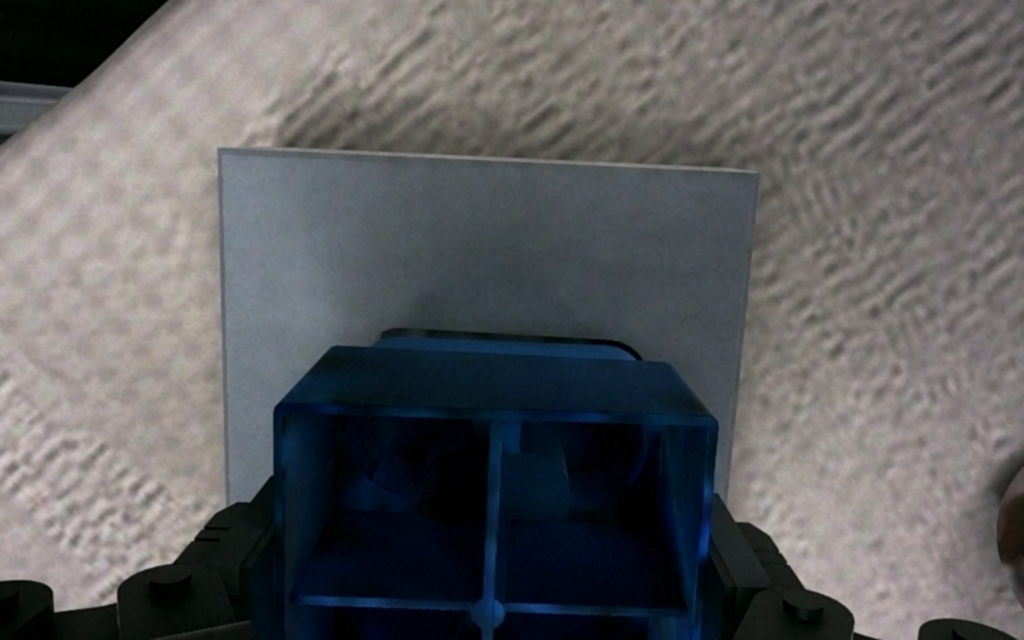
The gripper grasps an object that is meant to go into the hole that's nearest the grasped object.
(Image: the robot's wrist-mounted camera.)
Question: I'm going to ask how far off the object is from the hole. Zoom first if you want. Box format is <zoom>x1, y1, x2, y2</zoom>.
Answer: <zoom>240, 150, 730, 640</zoom>
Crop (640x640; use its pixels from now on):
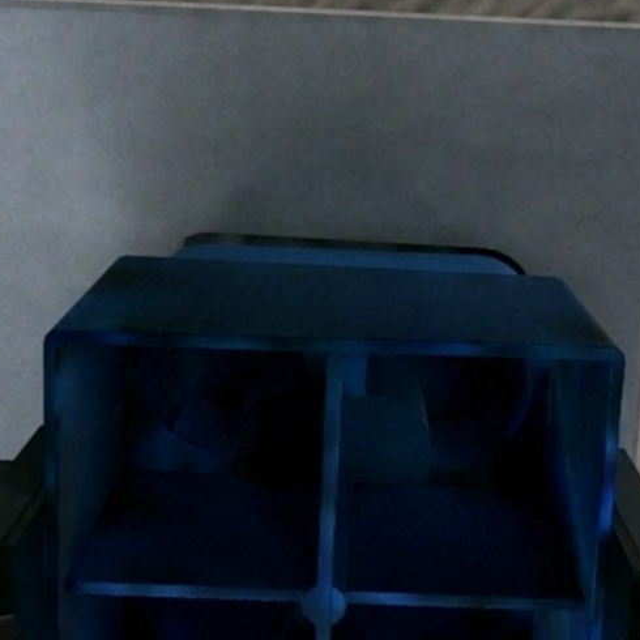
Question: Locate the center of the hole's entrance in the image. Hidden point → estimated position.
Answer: (338, 423)
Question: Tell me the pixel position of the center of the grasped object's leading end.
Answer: (335, 435)
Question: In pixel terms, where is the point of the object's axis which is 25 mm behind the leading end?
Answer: (331, 498)
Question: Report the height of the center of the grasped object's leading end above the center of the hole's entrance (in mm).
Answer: 3.9 mm
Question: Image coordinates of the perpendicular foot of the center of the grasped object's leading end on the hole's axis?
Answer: (336, 432)
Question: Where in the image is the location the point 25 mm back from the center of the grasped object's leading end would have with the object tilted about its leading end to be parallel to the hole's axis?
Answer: (320, 503)
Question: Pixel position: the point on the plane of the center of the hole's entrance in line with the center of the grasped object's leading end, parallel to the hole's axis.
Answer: (337, 425)
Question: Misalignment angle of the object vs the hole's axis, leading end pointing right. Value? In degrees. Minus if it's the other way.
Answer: -3
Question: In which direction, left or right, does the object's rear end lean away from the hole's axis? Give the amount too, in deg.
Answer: right, 3°
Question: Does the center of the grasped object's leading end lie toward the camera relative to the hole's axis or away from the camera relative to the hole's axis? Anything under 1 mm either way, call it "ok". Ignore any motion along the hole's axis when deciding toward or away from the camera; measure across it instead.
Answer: ok
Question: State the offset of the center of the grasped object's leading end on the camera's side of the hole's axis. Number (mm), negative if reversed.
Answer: -0.4
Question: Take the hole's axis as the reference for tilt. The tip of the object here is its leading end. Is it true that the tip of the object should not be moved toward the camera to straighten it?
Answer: No
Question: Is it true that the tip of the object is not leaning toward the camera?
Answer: Yes
